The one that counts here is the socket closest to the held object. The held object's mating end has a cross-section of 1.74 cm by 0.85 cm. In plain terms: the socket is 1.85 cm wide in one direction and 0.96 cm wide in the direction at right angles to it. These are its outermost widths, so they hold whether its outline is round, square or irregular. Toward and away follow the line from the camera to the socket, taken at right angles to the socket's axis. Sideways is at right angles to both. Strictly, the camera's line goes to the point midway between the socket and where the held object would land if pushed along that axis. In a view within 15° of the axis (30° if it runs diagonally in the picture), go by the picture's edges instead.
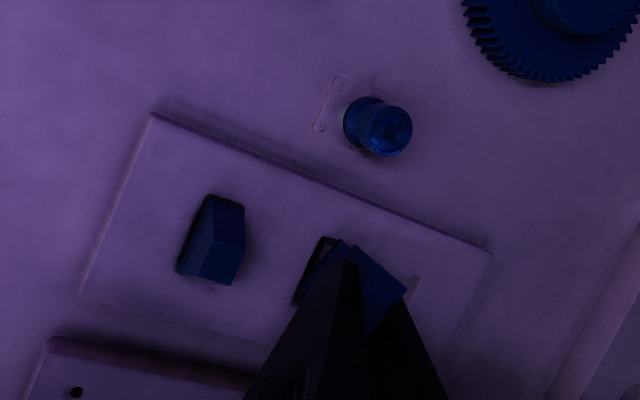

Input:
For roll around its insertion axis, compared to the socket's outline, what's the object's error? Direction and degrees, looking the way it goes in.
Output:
Clockwise 17.5°
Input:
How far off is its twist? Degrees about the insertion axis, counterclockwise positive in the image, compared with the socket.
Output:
-17.5
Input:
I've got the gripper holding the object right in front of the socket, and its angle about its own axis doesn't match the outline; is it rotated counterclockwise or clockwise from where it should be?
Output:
It's rotated 17.5° clockwise from where it should be.
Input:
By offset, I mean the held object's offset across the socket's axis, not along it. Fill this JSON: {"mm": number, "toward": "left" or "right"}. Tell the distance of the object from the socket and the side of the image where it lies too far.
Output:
{"mm": 2.3, "toward": "right"}
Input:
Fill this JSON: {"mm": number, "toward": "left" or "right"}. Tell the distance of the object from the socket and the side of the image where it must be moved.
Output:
{"mm": 2.3, "toward": "left"}
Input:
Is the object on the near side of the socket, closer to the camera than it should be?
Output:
Yes
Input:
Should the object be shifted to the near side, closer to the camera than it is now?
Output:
No
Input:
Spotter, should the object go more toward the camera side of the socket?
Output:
No
